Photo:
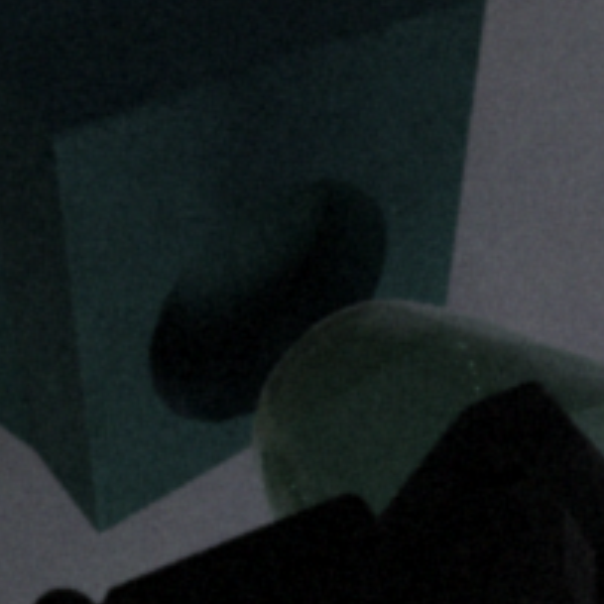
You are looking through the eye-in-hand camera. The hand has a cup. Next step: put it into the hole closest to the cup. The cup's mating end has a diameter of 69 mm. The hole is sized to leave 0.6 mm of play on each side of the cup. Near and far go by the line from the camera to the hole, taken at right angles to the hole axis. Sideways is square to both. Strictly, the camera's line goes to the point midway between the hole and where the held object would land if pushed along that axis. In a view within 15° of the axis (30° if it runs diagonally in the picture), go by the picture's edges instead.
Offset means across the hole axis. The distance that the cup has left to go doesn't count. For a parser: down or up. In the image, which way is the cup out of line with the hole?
down
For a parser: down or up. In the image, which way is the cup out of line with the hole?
down
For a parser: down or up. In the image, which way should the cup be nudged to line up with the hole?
up
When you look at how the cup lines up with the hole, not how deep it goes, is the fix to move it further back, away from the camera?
No
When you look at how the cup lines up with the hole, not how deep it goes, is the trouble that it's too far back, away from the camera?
Yes
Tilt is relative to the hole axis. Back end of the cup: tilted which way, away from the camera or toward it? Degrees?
Toward the camera, 26°
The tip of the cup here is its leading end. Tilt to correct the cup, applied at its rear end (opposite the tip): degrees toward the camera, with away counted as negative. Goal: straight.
-26°
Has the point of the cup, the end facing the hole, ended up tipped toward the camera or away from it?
Away from it
